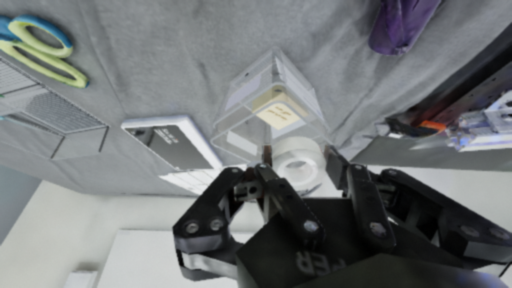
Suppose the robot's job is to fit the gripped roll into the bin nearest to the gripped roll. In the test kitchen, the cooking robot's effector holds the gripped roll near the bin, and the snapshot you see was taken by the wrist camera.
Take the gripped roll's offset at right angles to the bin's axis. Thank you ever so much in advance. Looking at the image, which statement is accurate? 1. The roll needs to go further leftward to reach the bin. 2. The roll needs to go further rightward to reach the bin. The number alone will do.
1
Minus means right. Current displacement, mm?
-22.6 mm
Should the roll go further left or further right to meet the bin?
left
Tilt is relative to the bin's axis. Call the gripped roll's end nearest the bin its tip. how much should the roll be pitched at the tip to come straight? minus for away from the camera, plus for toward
+22°
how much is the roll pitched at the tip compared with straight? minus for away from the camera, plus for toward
-22°
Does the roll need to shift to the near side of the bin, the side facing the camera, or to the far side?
far
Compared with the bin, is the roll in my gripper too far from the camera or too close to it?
It's too close to the camera.
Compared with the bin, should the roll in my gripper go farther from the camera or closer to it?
It should go farther from the camera.
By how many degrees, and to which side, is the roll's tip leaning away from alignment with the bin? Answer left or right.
4 degrees, left
